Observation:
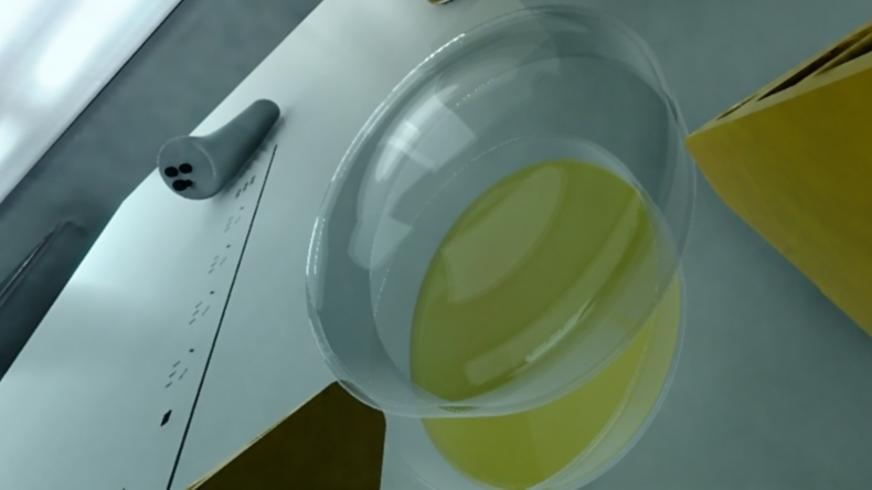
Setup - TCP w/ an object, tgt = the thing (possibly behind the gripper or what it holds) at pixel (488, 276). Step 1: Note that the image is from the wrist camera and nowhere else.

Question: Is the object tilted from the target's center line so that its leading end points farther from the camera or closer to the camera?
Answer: farther

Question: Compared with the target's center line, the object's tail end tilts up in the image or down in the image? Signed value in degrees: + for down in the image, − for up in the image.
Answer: 0.5

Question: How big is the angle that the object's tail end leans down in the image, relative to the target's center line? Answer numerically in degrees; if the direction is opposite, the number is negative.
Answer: 0.5
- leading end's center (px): [501, 197]
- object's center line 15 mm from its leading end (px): [468, 173]
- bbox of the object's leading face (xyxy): [368, 55, 696, 414]

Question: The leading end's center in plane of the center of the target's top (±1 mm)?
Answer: no
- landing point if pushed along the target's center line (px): [521, 211]
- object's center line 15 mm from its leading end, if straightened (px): [466, 171]
